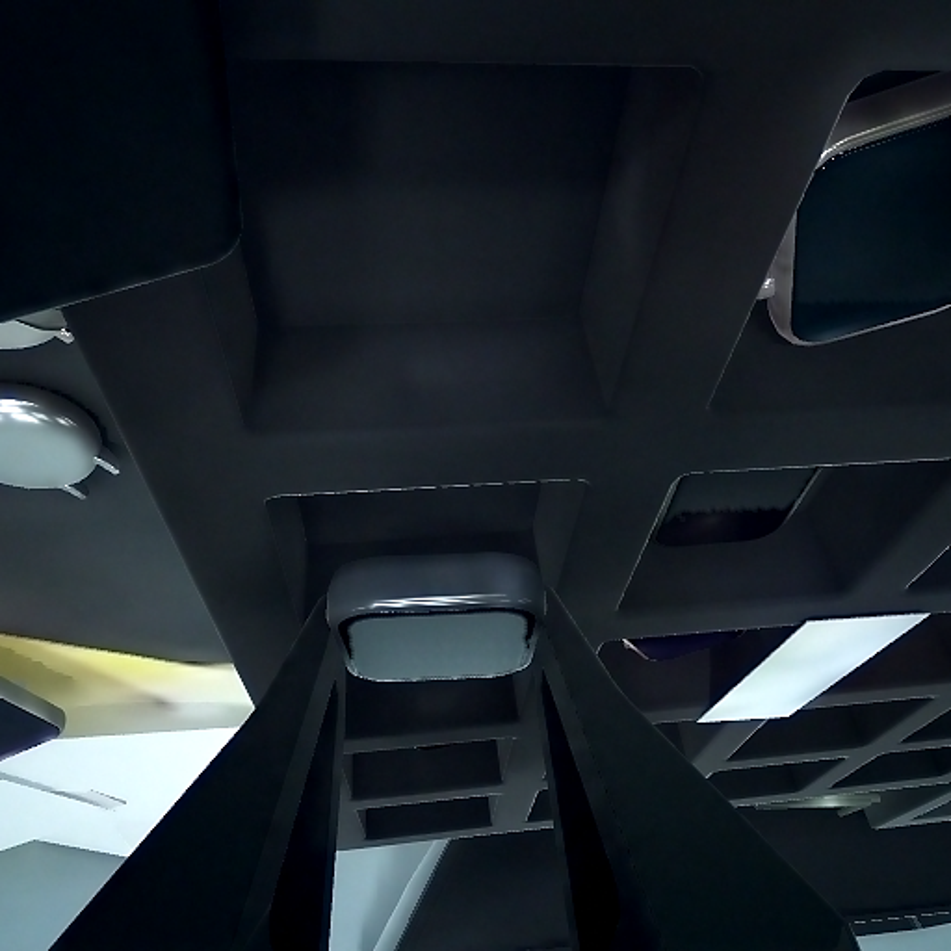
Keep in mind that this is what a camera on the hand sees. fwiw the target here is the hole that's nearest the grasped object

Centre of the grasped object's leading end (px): (437, 591)
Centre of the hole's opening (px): (428, 570)
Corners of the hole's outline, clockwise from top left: (258, 498), (593, 480), (550, 622), (301, 641)
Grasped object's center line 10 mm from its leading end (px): (438, 643)
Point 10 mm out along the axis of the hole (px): (432, 613)
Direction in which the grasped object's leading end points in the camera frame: [-0.05, -0.86, 0.50]
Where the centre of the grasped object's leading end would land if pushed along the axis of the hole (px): (432, 535)
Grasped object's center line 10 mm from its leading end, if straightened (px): (441, 640)

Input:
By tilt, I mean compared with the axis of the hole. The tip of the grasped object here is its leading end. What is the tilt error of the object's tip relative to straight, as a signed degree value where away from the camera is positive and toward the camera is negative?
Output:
-6°

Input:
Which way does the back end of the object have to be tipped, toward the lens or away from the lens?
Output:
Toward the lens

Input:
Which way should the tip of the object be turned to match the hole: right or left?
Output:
Left

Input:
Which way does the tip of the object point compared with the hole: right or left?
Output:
Right

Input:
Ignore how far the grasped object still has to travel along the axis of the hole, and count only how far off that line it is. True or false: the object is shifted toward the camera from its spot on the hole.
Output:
True

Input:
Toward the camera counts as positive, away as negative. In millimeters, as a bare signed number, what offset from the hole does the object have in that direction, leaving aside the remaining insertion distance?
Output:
13.7
